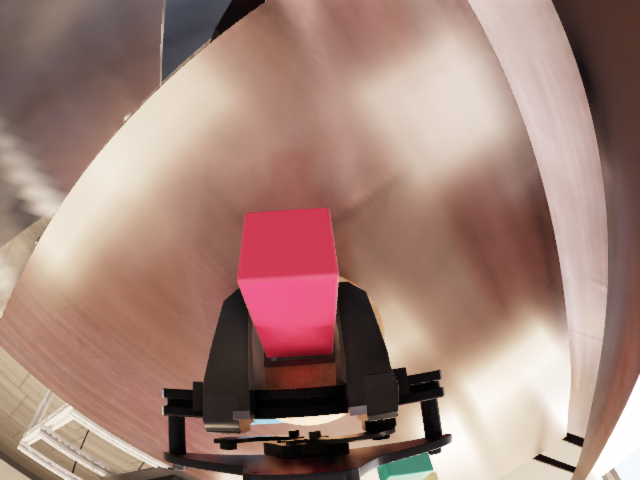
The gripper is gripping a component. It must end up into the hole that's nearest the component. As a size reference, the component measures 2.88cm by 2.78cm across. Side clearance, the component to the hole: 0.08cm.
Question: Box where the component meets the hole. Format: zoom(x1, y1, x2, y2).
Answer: zoom(160, 150, 420, 410)
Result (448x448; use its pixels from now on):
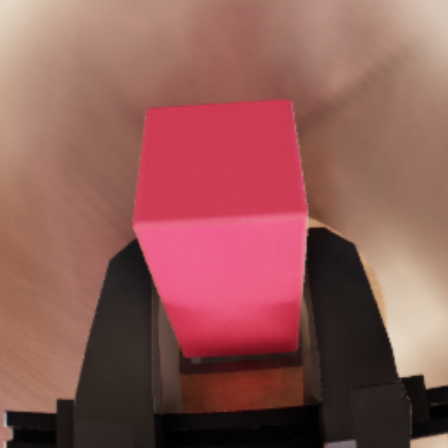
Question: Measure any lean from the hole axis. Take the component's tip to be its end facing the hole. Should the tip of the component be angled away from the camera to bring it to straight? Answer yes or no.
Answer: no
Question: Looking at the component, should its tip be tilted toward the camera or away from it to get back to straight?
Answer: toward
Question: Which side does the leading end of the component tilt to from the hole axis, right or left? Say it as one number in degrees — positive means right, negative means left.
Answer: -1
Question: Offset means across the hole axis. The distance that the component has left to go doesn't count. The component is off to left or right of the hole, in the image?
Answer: Left
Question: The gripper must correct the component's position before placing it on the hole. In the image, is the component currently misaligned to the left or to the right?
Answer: To the left
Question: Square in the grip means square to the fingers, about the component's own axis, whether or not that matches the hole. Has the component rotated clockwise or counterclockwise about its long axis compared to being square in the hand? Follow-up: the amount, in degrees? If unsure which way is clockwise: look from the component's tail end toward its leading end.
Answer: 0°
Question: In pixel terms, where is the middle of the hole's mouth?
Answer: (246, 311)
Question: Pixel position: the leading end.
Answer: (238, 308)
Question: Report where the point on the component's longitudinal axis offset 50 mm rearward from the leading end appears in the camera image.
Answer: (222, 191)
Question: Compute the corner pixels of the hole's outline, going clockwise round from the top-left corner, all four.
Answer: (190, 271), (296, 262), (309, 354), (191, 364)
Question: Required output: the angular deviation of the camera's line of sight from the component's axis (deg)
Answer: 26°
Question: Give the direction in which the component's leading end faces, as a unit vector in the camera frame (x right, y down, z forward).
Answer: [0.00, 0.67, 0.75]
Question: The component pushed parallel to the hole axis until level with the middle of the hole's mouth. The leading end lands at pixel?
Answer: (239, 313)
